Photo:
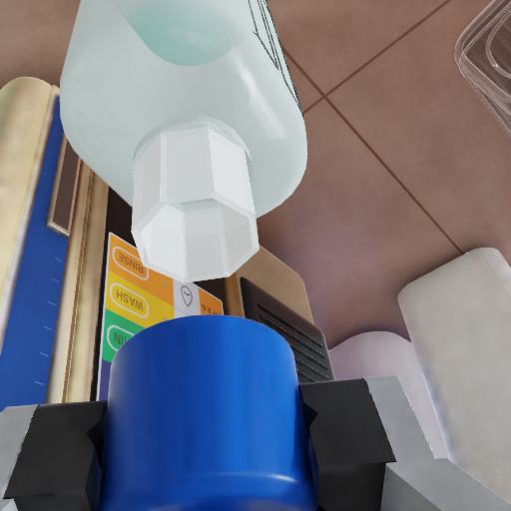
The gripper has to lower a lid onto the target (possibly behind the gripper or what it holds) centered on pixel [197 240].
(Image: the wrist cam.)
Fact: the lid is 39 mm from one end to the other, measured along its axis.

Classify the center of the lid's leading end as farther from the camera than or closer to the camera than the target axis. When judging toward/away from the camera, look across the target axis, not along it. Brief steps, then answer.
Leading end at [204, 366], target at [197, 240]
Gap along the axis ≈ 23.2 mm
Pushed straight on, it lands at [197, 261]
Its miss has a component of 20.7 px farther from the camera
Scale that way ≈ 3.75 px/mm
Offset = 20.7 / 3.75 = 5.5 mm
Answer: Farther
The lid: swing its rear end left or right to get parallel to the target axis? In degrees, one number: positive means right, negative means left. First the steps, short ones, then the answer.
Leading end at [204, 366]
20 mm back along its center line: [209, 494]
If it were straight, that would be at [211, 493]
The difference has a component of 2.5 px left
At about 7.43 px/mm, that's 2.5 / 7.43 = 0.3 mm
Its rear end leans asin(0.3 / 20) = 1° that way, so its leading end points right
Answer: 1
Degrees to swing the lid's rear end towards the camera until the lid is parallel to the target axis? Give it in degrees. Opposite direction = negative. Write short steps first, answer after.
If it were straight, the lid would be seen about 58° from end-on
It's seen about 58° from end-on
Its rear end leans 58 - 58 = 0°
Answer: 0
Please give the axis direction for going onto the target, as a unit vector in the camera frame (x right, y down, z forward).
[-0.12, -0.72, 0.68]
